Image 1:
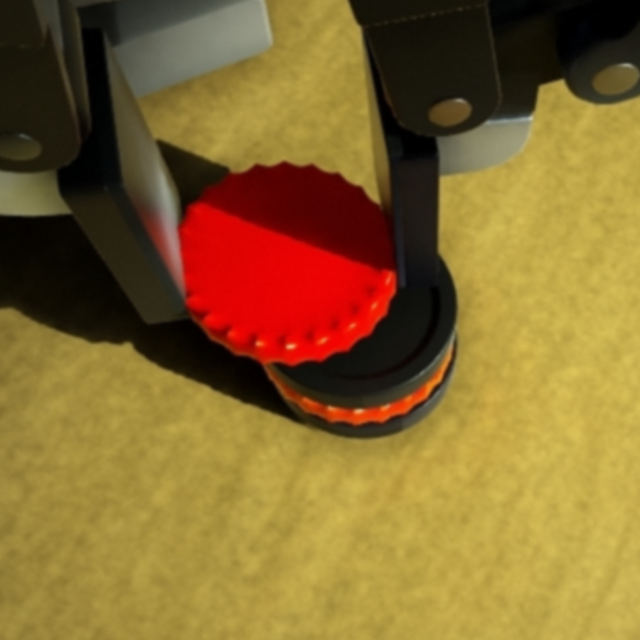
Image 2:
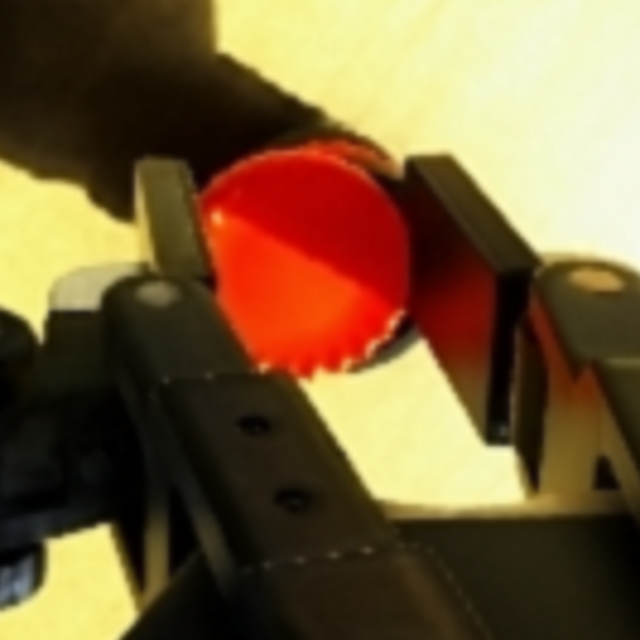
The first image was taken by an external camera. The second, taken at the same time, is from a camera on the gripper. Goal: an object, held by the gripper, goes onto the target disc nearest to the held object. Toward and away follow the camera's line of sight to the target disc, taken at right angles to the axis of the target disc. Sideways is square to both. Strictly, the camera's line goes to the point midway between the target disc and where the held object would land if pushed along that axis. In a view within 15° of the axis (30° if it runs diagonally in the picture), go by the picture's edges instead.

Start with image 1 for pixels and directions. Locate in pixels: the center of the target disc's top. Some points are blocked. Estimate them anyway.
[354, 300]

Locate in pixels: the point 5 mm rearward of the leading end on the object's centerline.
[286, 255]

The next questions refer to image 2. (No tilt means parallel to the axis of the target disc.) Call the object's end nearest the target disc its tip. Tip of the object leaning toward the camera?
No

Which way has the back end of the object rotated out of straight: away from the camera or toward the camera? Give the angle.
Toward the camera, 4°

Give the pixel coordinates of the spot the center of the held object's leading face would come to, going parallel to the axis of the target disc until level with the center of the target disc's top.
[284, 248]

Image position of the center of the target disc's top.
[344, 276]

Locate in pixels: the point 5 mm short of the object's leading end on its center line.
[295, 271]

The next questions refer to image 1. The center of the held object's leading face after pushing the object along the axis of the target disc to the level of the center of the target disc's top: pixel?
[293, 280]

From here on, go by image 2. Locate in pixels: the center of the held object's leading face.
[288, 257]

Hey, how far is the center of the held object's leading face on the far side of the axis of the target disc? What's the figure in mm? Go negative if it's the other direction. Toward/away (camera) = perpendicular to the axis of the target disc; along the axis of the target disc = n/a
-8

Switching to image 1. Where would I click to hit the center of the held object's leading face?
[291, 272]

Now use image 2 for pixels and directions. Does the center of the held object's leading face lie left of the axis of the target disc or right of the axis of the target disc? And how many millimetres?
left, 6 mm

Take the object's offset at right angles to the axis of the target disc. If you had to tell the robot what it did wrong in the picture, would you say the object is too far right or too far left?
I'd say it's too far left.

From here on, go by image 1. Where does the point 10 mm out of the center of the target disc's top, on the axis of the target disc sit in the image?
[351, 271]

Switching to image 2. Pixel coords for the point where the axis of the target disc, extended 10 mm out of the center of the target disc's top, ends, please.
[362, 310]

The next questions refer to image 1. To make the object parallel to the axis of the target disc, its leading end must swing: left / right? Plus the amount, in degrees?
left, 1°
